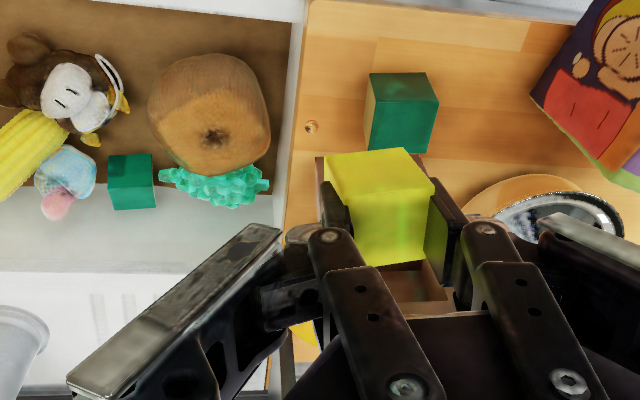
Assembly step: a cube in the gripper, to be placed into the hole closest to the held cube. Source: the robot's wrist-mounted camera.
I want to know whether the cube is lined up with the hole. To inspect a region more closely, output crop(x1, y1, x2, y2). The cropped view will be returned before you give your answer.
crop(200, 100, 460, 360)
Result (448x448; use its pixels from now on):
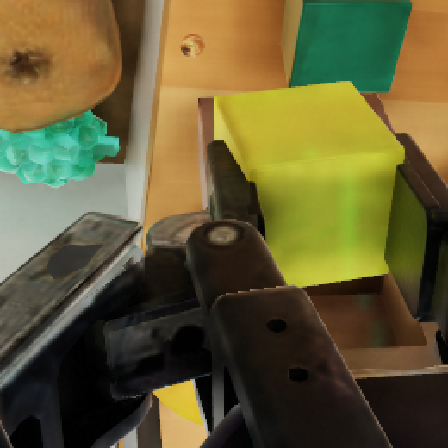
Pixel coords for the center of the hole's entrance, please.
(330, 292)
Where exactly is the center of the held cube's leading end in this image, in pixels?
(297, 242)
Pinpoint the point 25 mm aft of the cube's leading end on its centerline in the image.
(303, 140)
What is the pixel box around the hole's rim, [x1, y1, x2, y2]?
[245, 240, 428, 352]
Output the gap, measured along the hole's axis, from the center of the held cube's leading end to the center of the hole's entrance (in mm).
13.2 mm
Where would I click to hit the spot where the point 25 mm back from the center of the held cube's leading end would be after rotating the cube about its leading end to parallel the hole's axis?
(305, 143)
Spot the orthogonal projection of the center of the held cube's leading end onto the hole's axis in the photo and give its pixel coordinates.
(335, 245)
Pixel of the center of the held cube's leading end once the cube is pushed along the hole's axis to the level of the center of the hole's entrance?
(293, 288)
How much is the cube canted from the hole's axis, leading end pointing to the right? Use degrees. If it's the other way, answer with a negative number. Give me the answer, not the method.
1
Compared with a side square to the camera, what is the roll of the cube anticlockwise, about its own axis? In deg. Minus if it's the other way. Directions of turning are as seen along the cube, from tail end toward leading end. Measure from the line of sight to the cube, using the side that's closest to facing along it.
19
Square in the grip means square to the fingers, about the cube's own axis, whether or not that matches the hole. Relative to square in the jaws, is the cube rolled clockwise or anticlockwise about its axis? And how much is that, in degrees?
Anticlockwise, 9°
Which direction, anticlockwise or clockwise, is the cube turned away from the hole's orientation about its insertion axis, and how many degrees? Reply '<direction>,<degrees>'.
anticlockwise,9
